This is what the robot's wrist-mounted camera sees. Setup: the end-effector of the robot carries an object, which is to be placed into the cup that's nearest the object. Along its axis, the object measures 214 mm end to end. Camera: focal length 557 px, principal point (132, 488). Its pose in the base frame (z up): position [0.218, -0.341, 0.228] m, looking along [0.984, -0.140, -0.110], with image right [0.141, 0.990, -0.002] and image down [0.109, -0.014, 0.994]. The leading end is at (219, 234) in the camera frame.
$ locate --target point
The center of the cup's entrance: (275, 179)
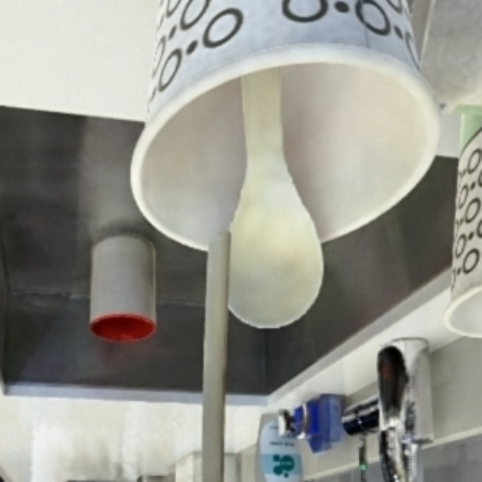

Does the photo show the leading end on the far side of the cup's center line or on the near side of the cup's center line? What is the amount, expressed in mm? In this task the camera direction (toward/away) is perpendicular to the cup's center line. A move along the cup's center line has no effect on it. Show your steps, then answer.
Leading end at (219, 234), cup at (275, 179)
Gap along the axis ≈ 12.3 mm
Pushed straight in, it lands at (219, 198)
Its miss has a component of 11.8 px to the far side
Scale that way ≈ 1.99 px/mm
Offset = 11.8 / 1.99 = 5.9 mm
Answer: far side, 5.9 mm
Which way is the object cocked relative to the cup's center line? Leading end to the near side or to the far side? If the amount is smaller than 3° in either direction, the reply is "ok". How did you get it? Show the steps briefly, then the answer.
If it were straight, the object would be seen about 60° from end-on
It's seen about 60° from end-on
Its tail end leans 60 - 60 = 0°
Answer: ok
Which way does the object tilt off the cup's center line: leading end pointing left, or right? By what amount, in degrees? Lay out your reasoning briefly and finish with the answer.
Leading end at (219, 234)
50 mm back along its center line: (219, 386)
If it were straight, that would be at (222, 386)
The difference has a component of 3.1 px left
At about 3.25 px/mm, that's 3.1 / 3.25 = 1.0 mm
Its tail end leans asin(1.0 / 50) = 1° that way, so its leading end points right
Answer: right, 1°
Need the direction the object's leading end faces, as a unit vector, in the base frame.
[-0.01, 0.02, -1.00]
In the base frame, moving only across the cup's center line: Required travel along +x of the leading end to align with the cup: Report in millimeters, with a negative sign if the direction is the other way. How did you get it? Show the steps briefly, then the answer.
Move right ≈ 17.5 mm, along [-0.07, 1.00, 0.00]
Move to the far side ≈ -5.9 mm, along [1.00, 0.07, 0.00]
x: 17.5 × -0.07 + -5.9 × 1.0 = -7.1 mm
Answer: -7.1
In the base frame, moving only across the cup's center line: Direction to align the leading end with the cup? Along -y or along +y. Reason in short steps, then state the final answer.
Move right ≈ 17.5 mm, along [-0.07, 1.00, 0.00]
Move to the far side ≈ -5.9 mm, along [1.00, 0.07, 0.00]
y: 17.5 × 1.0 + -5.9 × 0.07 = 17.1 mm
Answer: +y
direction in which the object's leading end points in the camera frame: [0.02, -1.00, 0.10]
